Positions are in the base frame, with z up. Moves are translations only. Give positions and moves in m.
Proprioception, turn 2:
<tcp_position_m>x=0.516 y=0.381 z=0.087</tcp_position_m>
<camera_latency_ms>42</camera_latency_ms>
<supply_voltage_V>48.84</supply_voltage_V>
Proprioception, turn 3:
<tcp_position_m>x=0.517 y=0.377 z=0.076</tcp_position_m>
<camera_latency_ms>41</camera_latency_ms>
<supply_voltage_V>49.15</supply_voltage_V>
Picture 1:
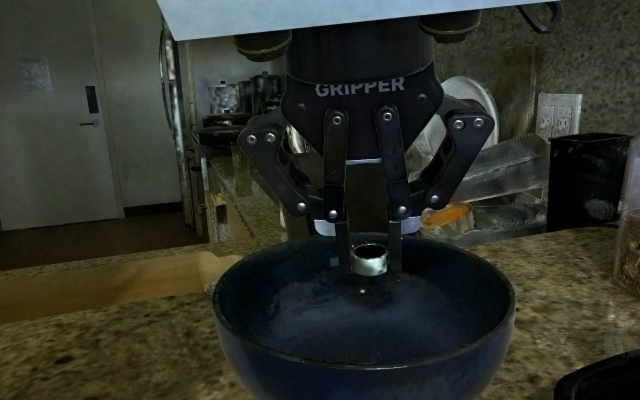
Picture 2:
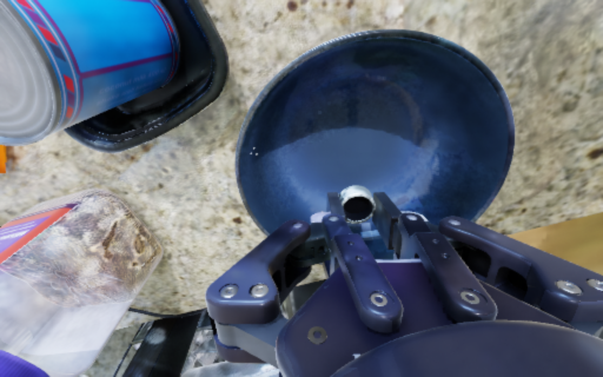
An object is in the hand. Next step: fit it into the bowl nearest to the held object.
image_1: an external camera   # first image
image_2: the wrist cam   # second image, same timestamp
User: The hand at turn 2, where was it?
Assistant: x=0.516 y=0.381 z=0.087
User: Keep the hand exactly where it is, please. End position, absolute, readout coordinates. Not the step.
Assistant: x=0.517 y=0.377 z=0.076
